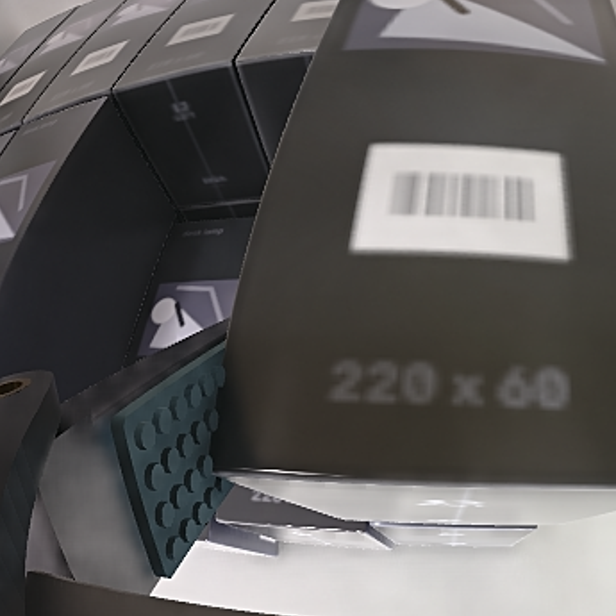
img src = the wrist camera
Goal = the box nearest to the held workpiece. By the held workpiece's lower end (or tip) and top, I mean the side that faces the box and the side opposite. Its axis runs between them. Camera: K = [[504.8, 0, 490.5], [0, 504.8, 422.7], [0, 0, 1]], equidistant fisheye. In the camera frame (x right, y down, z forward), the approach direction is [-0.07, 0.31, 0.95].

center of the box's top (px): [458, 334]
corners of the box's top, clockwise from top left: [401, 194], [528, 199], [538, 530], [367, 526]
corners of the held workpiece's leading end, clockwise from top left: [391, 113], [543, 121], [560, 525], [340, 519]
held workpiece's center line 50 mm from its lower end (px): [464, 189]
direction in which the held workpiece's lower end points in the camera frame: [-0.09, 0.25, 0.96]
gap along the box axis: 57.4 mm
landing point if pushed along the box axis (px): [457, 342]
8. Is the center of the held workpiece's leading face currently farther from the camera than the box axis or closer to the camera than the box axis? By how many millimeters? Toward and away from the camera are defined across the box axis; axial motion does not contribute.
closer, 4.6 mm
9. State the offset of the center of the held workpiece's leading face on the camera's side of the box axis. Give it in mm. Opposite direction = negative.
4.6
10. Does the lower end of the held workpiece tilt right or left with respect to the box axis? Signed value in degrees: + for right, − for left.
-1
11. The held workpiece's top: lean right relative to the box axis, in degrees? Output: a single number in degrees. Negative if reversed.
1
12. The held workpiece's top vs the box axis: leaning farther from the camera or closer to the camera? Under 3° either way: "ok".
closer
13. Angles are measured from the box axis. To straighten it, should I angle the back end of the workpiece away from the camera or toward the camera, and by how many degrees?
Away from the camera, 4 degrees
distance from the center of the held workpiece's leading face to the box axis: 4.6 mm
